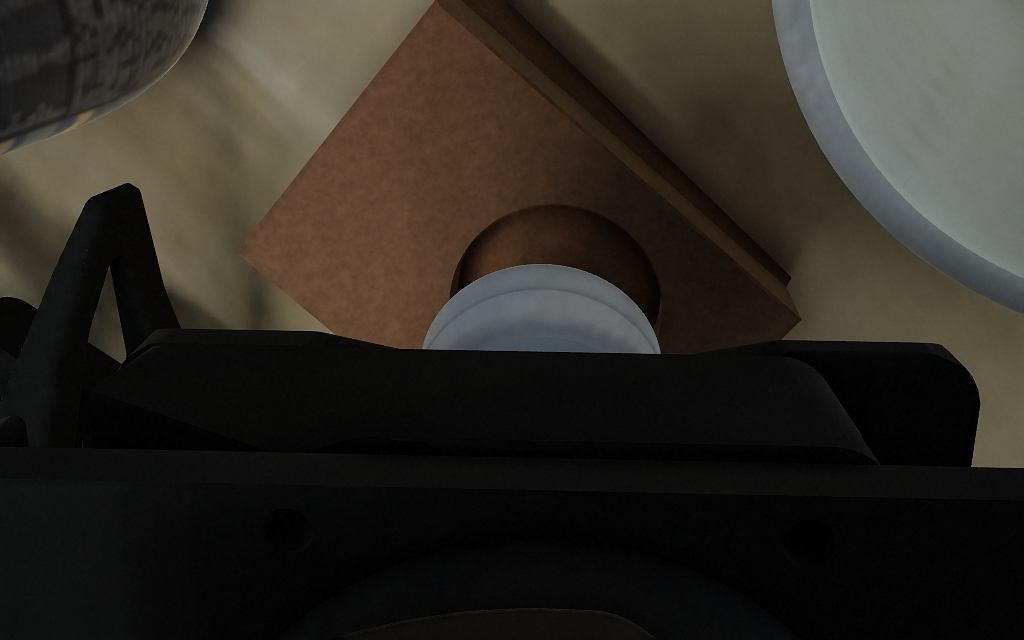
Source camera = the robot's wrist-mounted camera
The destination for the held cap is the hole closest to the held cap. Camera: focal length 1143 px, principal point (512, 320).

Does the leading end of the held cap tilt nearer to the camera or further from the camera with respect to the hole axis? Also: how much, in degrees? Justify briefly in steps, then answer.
If it were straight, the held cap would be seen about 20° from end-on
It's seen about 29° from end-on
Its rear end leans 29 - 20 = 9° further from the camera, so its leading end points nearer to the camera
Final answer: nearer, 9°

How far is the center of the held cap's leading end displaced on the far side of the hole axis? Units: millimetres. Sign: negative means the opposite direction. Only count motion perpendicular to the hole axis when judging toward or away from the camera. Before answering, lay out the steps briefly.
Leading end at (540, 372), hole at (554, 309)
Gap along the axis ≈ 38.2 mm
Pushed straight in, it lands at (556, 310)
Its miss has a component of 0.8 px further from the camera
Scale that way ≈ 4.74 px/mm
Offset = 0.8 / 4.74 = 0.2 mm
Final answer: 0.2
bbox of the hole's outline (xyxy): [450, 204, 661, 408]
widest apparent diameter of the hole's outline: 213 px
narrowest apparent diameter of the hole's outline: 203 px
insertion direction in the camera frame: [0.11, -0.29, 0.95]
